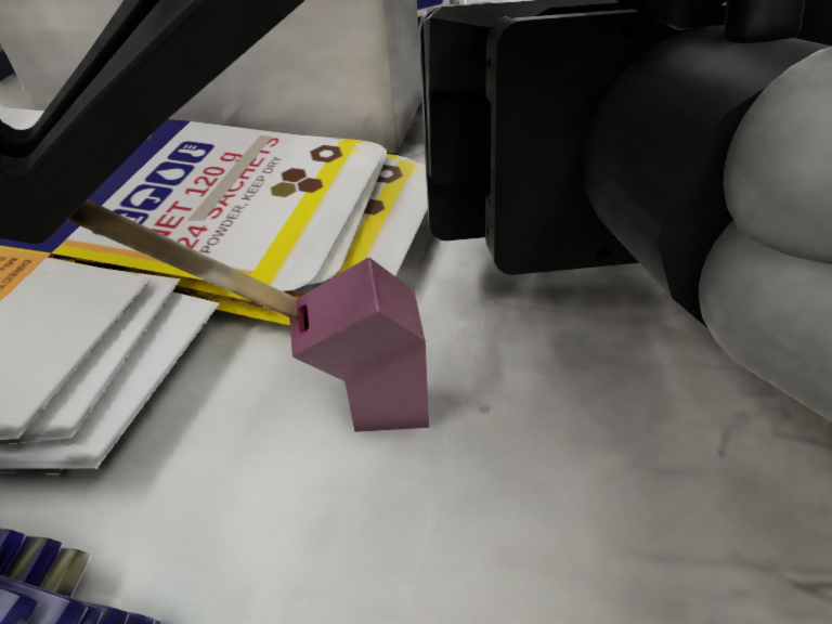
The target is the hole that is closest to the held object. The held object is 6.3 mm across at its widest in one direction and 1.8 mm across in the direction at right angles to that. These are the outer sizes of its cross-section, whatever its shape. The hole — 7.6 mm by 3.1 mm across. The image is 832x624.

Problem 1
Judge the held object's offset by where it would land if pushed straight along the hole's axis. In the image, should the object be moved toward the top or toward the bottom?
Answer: Bottom
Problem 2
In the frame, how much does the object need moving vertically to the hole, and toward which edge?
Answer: 1 mm, toward the bottom edge
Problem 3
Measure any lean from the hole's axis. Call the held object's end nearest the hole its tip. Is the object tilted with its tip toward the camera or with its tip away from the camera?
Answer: It's tilted 5° with its tip toward the camera.
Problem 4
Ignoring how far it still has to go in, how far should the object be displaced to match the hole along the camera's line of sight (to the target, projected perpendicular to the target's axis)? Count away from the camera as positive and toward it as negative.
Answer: -4 mm
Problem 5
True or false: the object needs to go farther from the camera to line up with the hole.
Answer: False
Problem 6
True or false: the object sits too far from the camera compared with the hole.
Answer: True
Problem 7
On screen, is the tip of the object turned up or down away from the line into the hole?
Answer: up
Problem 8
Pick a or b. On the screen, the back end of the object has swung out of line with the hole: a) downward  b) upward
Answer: a
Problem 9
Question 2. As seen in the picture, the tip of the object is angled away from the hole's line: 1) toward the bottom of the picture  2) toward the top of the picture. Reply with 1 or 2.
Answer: 2
